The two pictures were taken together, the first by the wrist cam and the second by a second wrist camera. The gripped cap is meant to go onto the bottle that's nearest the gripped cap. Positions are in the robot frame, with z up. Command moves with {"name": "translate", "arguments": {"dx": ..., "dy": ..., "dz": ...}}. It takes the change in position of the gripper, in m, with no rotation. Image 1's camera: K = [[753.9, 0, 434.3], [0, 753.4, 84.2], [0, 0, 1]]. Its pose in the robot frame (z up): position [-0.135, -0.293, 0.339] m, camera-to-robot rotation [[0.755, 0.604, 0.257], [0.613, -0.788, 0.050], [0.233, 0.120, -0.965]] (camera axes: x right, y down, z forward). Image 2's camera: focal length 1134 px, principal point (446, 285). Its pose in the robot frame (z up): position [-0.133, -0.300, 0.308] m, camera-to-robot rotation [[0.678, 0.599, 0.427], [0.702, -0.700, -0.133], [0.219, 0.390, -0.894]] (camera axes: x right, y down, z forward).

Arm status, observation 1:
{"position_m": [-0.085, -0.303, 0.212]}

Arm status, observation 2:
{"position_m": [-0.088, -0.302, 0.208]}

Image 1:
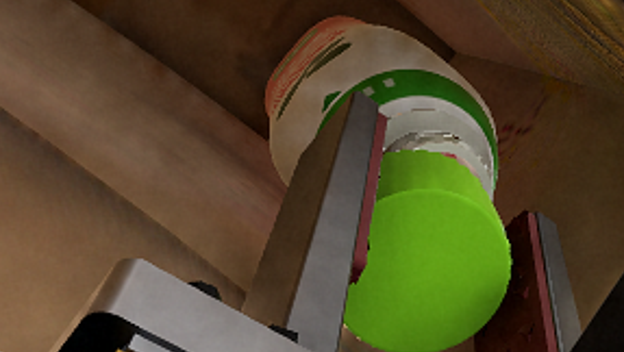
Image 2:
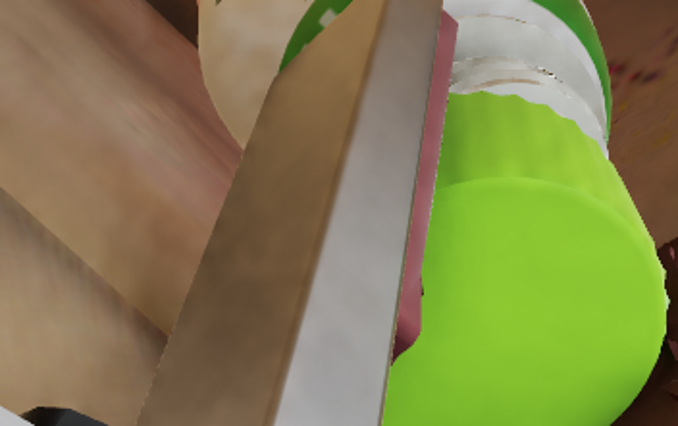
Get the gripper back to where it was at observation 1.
{"name": "translate", "arguments": {"dx": 0.003, "dy": -0.001, "dz": 0.004}}
